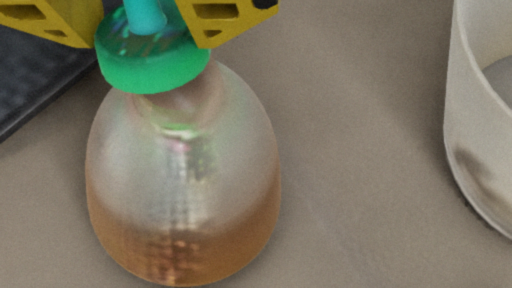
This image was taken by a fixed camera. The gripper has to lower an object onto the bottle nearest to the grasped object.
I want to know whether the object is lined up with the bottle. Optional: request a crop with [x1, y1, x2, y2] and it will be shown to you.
[50, 0, 240, 190]
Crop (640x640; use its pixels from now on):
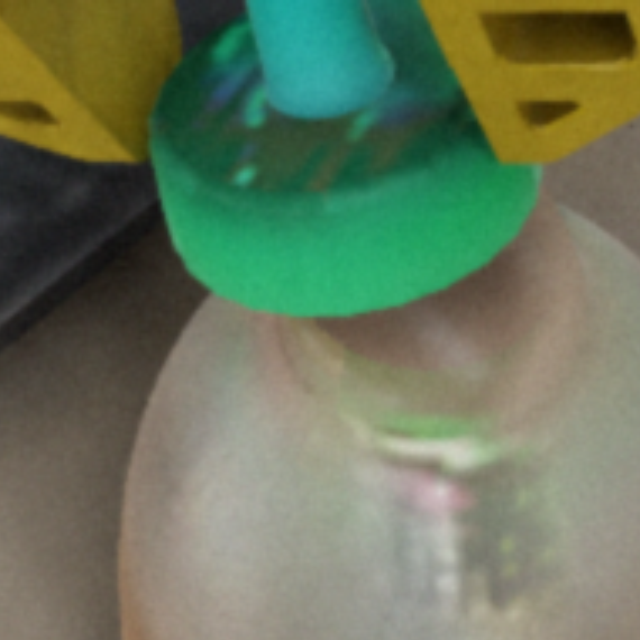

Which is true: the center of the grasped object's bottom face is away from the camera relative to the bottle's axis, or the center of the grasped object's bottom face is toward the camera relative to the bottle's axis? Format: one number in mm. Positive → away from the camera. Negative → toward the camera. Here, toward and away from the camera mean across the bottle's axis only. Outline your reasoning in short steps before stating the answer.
Bottom at (358, 201), bottle at (428, 249)
Gap along the axis ≈ 6.1 mm
Pushed straight on, it lands at (362, 239)
Its miss has a component of 15.8 px away from the camera
Scale that way ≈ 9.73 px/mm
Offset = 15.8 / 9.73 = 1.6 mm
So: +1.6

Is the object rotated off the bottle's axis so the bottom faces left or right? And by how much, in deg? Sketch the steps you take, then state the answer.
Bottom at (358, 201)
10 mm back along its center line: (335, 107)
If it were straight, that would be at (350, 134)
The difference has a component of 12.9 px left
At about 12.12 px/mm, that's 12.9 / 12.12 = 1.1 mm
Its rear end leans asin(1.1 / 10) = 6° that way, so its bottom points right
So: Right, 6°

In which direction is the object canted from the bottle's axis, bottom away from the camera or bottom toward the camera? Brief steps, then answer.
If it were straight, the object would be seen about 34° from end-on
It's seen about 53° from end-on
Its rear end leans 53 - 34 = 19° away from the camera, so its bottom points toward the camera
So: Toward

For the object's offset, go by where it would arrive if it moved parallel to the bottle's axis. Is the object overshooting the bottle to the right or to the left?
left

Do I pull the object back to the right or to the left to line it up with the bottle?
right
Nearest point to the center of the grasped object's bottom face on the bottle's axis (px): (425, 211)
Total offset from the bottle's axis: 5.8 mm
